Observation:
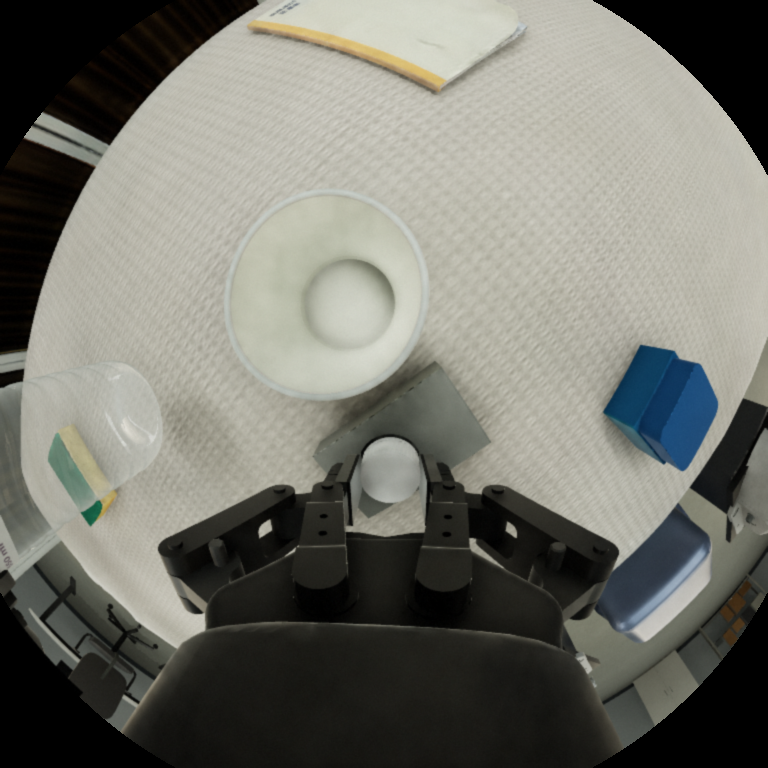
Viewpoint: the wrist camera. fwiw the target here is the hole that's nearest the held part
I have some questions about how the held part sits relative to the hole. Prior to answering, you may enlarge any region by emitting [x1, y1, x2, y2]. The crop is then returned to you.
[350, 390, 480, 520]
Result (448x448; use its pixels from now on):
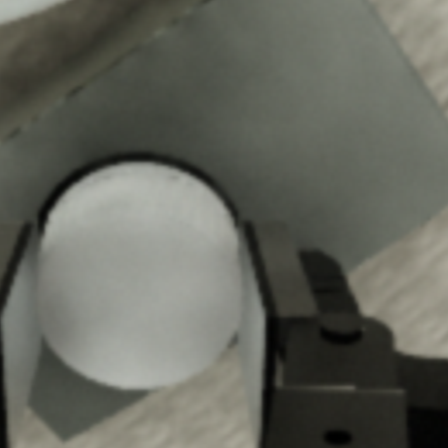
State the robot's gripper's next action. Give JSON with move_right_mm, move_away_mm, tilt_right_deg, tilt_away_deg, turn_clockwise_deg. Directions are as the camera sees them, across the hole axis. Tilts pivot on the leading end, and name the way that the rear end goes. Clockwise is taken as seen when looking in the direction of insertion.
{"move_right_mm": -0.3, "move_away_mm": 0.1, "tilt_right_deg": 1, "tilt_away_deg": 2, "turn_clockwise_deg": 0}
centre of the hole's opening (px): (138, 250)
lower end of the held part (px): (140, 253)
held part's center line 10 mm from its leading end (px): (138, 281)
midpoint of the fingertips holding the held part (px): (138, 297)
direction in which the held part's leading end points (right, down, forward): [0.04, -0.19, 0.98]
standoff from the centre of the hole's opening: 1.3 mm
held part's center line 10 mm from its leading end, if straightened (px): (140, 282)
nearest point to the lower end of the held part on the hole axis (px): (138, 253)
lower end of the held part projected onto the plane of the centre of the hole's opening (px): (140, 249)
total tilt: 2 degrees
